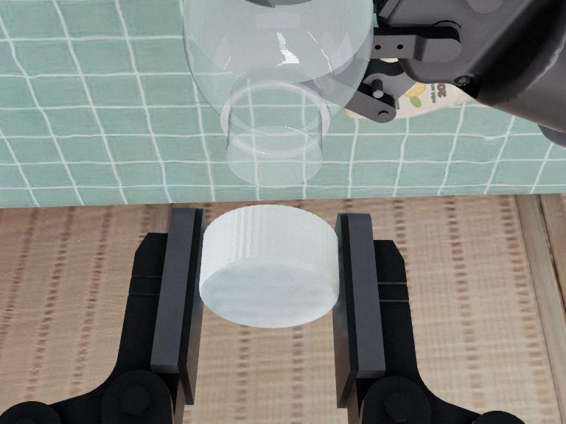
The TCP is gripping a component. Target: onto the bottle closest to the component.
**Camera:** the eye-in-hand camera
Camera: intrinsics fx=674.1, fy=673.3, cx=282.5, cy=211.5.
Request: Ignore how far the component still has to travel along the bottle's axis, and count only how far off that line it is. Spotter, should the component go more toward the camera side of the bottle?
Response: No
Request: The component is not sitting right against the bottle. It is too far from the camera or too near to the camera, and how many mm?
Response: Too near to the camera, by 12.1 mm.
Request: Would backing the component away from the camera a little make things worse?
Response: No
